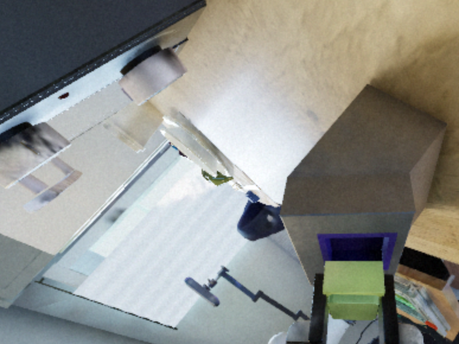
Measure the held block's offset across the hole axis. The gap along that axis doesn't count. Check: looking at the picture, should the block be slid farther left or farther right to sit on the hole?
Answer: Farther right

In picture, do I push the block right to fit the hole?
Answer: Yes

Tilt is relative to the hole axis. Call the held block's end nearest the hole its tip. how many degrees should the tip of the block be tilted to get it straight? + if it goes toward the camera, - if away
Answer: +4°
